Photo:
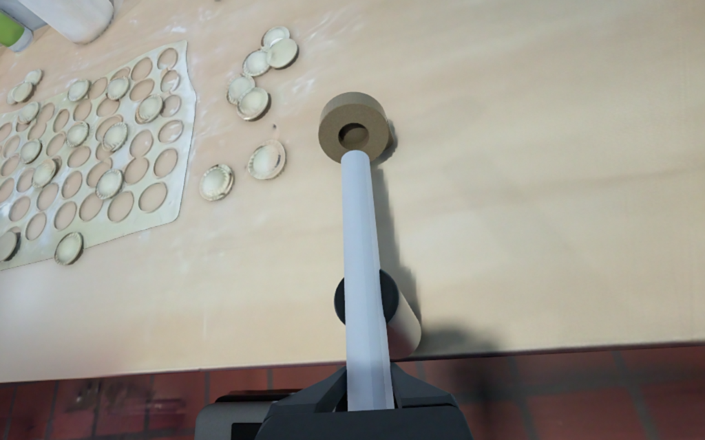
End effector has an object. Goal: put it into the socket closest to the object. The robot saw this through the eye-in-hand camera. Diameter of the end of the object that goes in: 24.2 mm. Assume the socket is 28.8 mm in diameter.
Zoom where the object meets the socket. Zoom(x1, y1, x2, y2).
zoom(260, 110, 430, 280)
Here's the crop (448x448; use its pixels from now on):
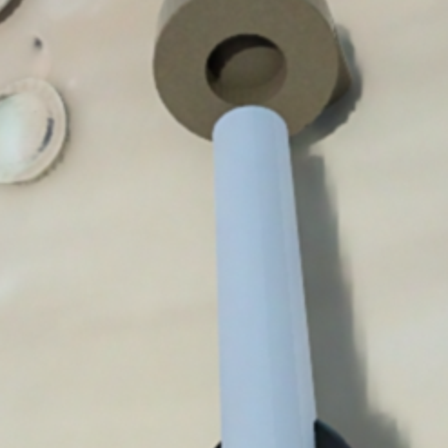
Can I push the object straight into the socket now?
No. Tilt the object's tail end 9 degrees nearer to the camera, pivoting on its leading end. Shift the object 2.8 mm nearer to the camera. Then push it straight in.
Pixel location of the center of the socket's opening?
(246, 71)
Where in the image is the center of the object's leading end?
(250, 133)
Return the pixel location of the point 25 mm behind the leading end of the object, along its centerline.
(253, 190)
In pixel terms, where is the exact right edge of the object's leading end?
(287, 131)
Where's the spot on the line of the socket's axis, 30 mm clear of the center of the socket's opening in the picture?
(248, 120)
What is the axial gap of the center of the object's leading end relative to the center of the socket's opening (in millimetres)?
33.4
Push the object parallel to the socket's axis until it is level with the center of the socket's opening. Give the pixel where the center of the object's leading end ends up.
(247, 78)
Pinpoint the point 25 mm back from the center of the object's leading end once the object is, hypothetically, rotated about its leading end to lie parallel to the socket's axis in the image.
(252, 181)
